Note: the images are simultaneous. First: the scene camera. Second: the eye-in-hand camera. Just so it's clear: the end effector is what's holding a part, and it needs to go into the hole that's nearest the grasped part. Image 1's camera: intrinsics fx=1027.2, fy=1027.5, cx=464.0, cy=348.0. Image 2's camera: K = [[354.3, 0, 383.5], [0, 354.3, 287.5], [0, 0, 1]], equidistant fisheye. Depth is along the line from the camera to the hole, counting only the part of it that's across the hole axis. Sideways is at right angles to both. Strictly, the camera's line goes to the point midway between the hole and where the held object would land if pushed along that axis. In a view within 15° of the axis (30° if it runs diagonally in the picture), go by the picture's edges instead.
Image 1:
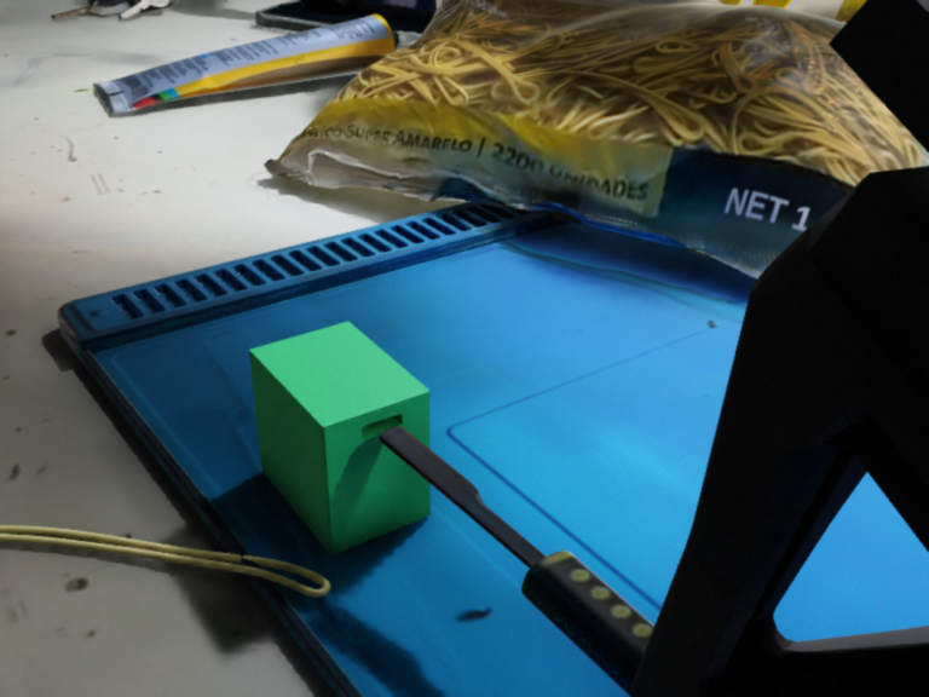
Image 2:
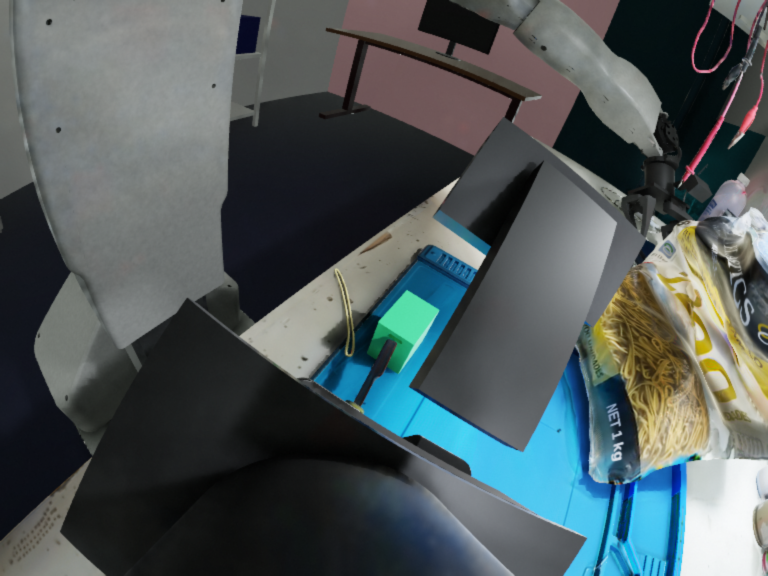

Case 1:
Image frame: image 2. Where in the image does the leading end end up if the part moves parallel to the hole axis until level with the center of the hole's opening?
(395, 338)
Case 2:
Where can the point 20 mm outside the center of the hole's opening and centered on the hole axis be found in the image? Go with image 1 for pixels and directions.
(436, 477)
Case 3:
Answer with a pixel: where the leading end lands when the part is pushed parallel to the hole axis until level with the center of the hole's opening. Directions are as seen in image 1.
(381, 424)
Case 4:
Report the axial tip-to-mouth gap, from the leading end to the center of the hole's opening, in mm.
2.3 mm
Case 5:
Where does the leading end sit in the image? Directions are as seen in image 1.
(387, 429)
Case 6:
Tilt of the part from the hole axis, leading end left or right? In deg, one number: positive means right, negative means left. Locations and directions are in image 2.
-7.8
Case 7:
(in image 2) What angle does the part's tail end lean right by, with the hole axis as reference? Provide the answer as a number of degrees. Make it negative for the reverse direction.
7.8
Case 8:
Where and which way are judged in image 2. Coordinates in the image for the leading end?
(393, 340)
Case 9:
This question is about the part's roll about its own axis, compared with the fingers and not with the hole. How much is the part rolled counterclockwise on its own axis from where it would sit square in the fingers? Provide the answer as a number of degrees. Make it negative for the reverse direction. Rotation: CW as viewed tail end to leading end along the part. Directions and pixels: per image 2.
1.3
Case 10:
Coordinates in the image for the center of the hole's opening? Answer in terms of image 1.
(382, 425)
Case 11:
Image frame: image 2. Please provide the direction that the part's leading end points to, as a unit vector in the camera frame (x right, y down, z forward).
[0.43, -0.64, 0.63]
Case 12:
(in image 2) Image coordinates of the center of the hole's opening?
(395, 338)
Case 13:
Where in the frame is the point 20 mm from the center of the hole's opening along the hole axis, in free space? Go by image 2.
(376, 361)
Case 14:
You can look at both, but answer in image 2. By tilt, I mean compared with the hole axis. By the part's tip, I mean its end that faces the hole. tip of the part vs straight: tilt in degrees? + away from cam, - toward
-6.0°
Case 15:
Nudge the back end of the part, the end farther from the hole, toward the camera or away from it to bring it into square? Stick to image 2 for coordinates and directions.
Toward the camera
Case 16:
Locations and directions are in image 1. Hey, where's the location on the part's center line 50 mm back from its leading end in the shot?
(567, 592)
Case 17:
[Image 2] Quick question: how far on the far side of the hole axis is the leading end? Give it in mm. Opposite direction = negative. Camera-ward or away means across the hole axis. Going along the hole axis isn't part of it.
-0.3
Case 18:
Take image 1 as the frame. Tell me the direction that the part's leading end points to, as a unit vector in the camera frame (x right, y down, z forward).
[-0.64, -0.49, 0.59]
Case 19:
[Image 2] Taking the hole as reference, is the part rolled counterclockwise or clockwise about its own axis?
clockwise
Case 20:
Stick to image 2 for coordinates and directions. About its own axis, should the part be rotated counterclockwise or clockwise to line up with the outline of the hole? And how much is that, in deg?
counterclockwise, 10.7°
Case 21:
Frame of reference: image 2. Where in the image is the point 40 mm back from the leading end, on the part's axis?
(359, 399)
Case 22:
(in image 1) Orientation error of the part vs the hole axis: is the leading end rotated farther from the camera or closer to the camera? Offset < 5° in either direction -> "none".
closer
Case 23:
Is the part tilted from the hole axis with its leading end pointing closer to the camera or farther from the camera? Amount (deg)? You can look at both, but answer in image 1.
closer, 9.7°
